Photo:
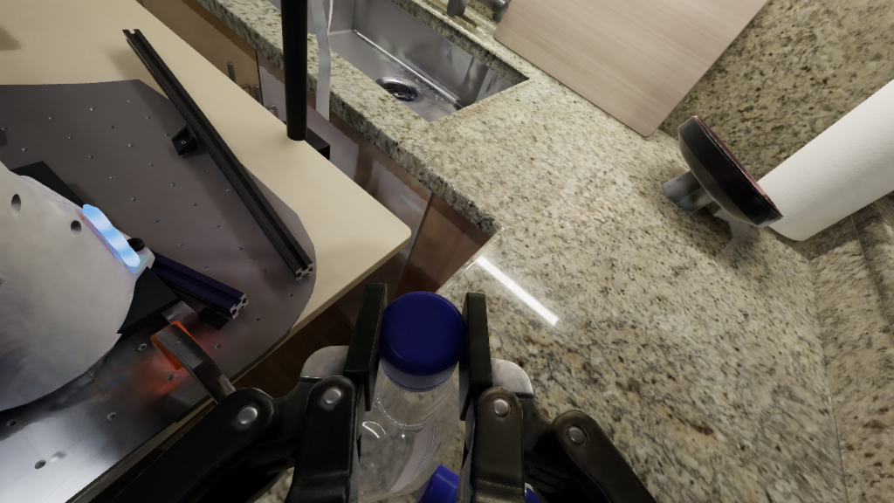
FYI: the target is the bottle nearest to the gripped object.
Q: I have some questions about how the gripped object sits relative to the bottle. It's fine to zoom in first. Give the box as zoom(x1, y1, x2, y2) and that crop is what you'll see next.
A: zoom(310, 260, 470, 420)
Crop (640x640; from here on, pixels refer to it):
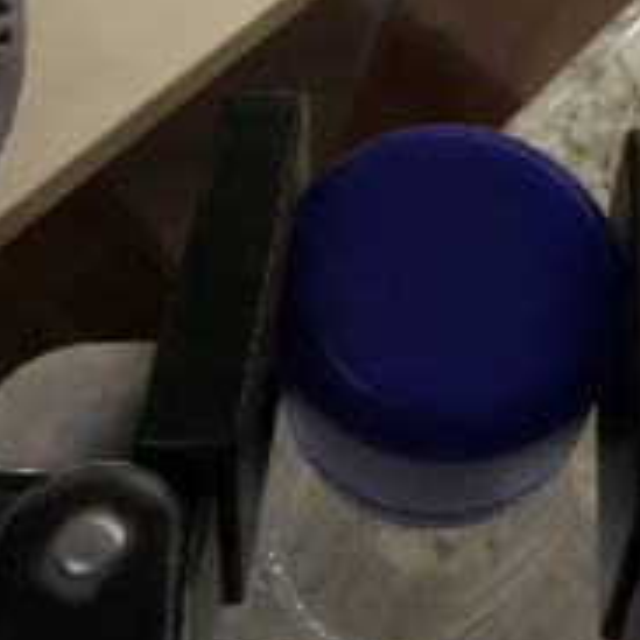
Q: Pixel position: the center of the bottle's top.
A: x=451, y=465
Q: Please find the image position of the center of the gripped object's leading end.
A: x=438, y=367
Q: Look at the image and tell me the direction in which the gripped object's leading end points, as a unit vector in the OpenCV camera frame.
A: [-0.12, 0.61, 0.78]
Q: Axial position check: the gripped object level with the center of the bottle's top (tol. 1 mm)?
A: no
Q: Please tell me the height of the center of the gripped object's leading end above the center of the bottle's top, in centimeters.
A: 0.82 cm
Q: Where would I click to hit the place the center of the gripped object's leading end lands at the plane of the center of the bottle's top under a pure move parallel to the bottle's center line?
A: x=419, y=396
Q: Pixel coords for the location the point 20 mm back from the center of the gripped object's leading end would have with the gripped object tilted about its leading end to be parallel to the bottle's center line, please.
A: x=493, y=281
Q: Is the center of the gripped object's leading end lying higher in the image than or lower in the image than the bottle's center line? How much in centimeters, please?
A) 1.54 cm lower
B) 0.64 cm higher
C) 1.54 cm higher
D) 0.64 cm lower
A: B
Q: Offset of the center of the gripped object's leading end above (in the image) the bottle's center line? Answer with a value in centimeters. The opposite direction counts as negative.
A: +0.64
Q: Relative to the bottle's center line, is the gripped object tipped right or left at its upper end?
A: left
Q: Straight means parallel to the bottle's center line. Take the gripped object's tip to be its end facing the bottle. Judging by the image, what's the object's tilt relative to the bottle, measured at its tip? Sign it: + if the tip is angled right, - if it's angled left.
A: 10°
